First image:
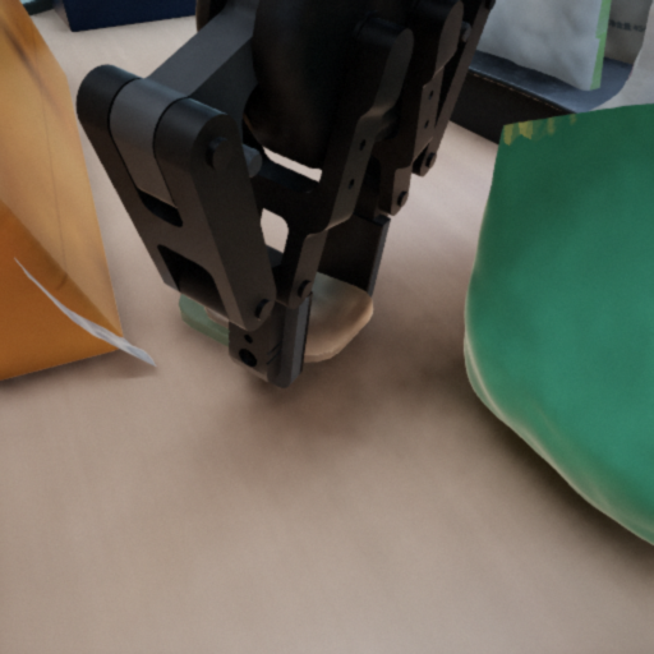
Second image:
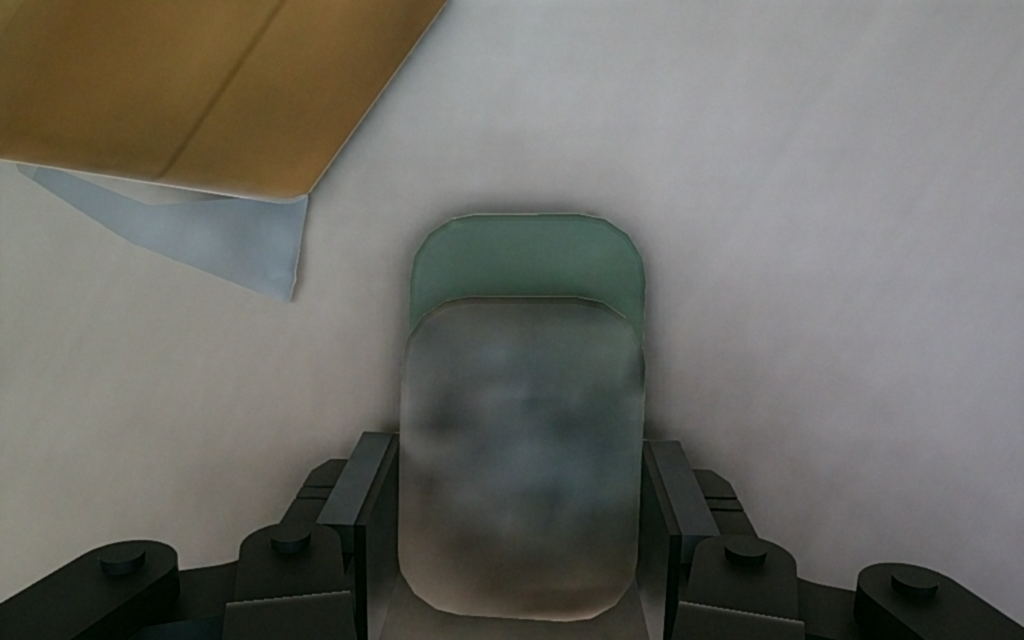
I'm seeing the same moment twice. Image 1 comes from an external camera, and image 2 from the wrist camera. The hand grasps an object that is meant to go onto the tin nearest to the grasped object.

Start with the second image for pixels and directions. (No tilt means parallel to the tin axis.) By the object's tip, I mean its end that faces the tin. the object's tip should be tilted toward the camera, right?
yes
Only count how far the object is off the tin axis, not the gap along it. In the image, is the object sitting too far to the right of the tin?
No
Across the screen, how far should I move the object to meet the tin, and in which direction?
0.7 mm to the right
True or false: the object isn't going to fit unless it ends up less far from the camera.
True
